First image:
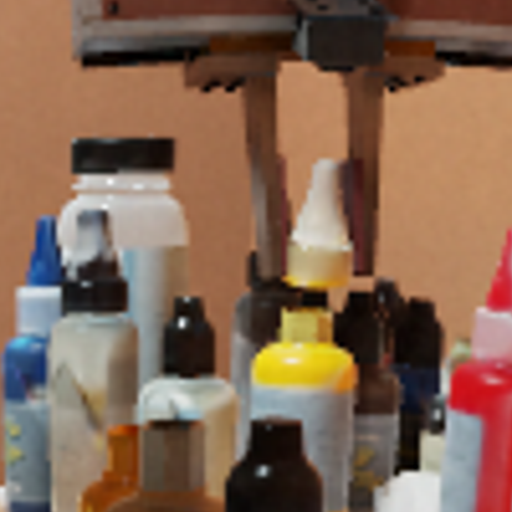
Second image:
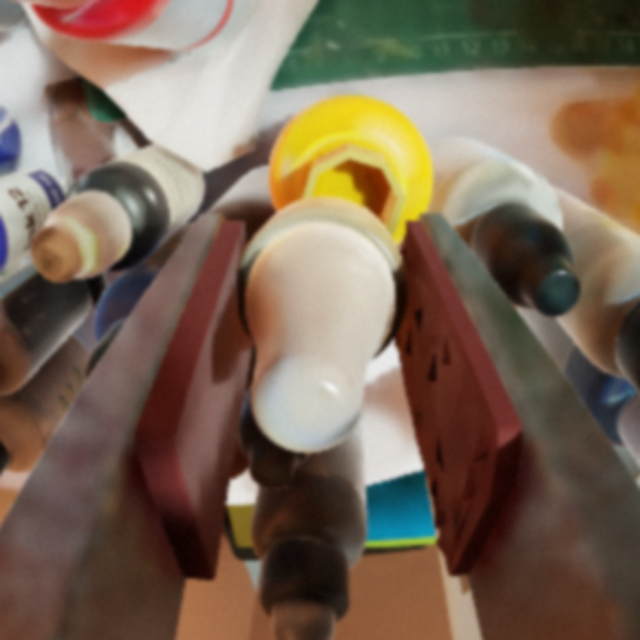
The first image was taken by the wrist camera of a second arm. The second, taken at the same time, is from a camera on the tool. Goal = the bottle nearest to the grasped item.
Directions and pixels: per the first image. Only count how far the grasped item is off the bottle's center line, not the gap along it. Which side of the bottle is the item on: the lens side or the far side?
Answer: the far side

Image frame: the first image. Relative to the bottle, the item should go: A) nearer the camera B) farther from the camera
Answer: A

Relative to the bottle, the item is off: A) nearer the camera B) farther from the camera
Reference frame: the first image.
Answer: B

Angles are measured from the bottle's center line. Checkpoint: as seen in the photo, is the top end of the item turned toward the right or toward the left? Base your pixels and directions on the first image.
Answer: right

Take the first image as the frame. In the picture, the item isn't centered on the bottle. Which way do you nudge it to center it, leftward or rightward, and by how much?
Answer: Leftward, 2.4 mm

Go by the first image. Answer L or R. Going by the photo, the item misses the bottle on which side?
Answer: R

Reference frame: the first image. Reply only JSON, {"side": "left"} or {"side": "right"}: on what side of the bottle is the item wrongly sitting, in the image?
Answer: {"side": "right"}

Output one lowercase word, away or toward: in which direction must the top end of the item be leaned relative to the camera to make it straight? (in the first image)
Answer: away

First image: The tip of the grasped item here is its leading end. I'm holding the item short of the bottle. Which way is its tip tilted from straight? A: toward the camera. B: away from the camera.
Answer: B
